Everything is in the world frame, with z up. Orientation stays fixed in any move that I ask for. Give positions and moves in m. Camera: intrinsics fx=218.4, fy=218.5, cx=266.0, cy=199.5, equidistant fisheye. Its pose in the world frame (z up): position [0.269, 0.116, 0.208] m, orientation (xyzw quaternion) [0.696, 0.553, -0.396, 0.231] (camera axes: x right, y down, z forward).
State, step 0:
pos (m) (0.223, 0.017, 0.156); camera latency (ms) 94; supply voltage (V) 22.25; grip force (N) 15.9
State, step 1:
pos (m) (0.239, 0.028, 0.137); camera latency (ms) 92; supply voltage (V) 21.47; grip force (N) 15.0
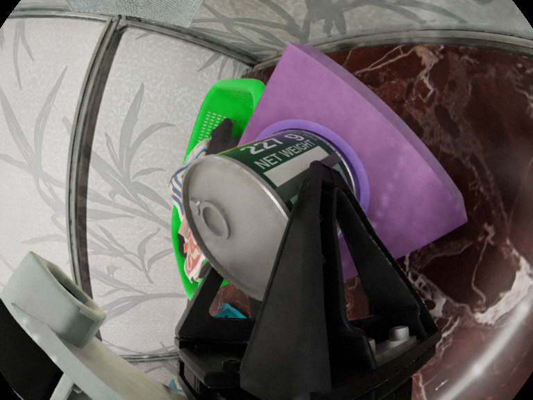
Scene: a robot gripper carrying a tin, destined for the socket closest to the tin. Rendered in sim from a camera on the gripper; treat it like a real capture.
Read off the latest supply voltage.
21.47 V

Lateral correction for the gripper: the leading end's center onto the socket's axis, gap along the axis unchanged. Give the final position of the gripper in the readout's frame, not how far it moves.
(0.240, 0.024, 0.136)

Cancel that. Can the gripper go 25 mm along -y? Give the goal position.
(0.239, 0.003, 0.137)
